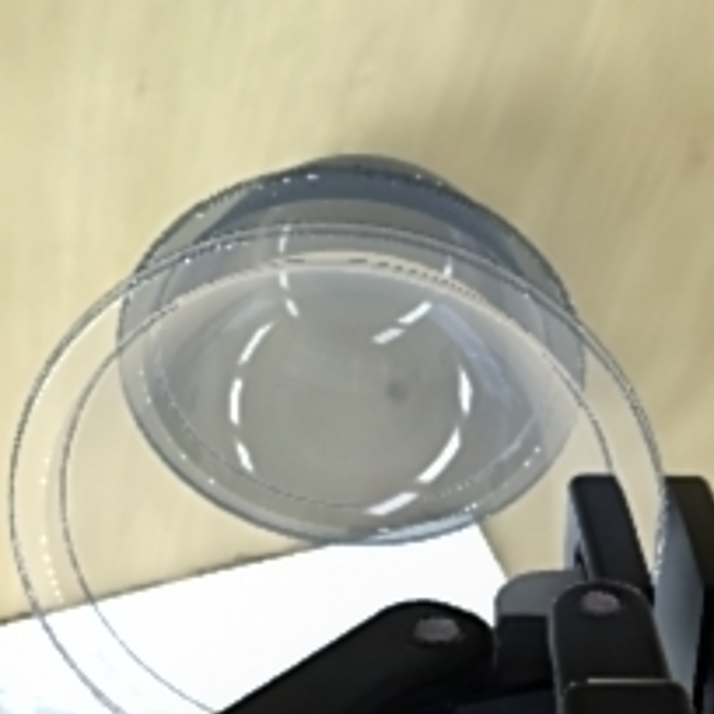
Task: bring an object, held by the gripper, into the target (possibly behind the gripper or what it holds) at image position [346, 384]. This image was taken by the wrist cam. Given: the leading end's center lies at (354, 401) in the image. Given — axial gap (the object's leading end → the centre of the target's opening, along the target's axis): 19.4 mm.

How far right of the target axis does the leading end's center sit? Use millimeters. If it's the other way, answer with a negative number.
1.9
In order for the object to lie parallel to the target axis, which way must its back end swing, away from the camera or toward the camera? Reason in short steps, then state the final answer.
If it were straight, the object would be seen about 39° from end-on
It's seen about 25° from end-on
Its back end leans 39 - 25 = 14° toward the camera, so its leading end points away from the camera
Answer: away
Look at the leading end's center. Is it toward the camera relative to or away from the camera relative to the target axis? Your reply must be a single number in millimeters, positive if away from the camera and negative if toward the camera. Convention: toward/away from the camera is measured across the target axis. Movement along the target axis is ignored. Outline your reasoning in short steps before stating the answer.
Leading end at (354, 401), target at (346, 384)
Gap along the axis ≈ 19.4 mm
Pushed straight in, it lands at (362, 339)
Its miss has a component of 46.1 px toward the camera
Scale that way ≈ 3.95 px/mm
Offset = 46.1 / 3.95 = 11.7 mm
Answer: -11.7
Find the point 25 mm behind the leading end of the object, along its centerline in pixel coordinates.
(344, 464)
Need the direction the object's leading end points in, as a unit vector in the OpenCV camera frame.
[0.03, -0.47, 0.88]
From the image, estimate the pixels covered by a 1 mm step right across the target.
4.9
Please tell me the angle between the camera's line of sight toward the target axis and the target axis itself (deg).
39°
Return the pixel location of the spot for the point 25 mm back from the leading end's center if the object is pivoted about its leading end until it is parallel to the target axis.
(341, 494)
